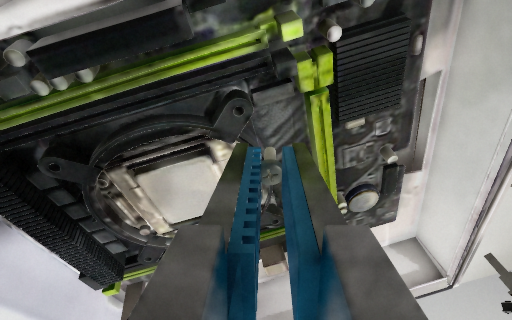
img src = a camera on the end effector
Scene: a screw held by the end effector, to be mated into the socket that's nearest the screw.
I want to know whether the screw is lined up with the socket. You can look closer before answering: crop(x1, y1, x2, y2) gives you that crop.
crop(200, 80, 340, 220)
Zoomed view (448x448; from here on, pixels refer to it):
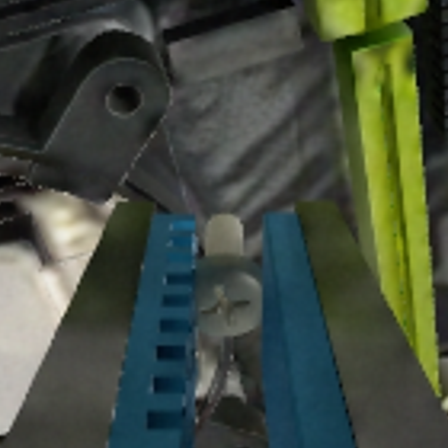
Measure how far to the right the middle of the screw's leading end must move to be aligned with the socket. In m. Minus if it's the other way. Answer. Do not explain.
-0.007
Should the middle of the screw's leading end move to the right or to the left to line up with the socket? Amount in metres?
0.007 m left
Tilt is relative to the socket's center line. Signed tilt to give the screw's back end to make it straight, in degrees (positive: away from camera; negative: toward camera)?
+13°
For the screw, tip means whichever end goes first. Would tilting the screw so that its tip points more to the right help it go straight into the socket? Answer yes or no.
no
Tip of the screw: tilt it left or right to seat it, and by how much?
Left by 9°
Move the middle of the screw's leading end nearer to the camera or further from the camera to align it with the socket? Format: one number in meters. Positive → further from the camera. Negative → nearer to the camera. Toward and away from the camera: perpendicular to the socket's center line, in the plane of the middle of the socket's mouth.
-0.004
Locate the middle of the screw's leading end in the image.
(224, 227)
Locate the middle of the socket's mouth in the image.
(124, 100)
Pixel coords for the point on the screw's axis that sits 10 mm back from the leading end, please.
(224, 277)
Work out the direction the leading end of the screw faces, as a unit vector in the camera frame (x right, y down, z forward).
[0.04, -0.51, 0.86]
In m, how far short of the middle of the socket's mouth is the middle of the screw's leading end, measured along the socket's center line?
0.024 m
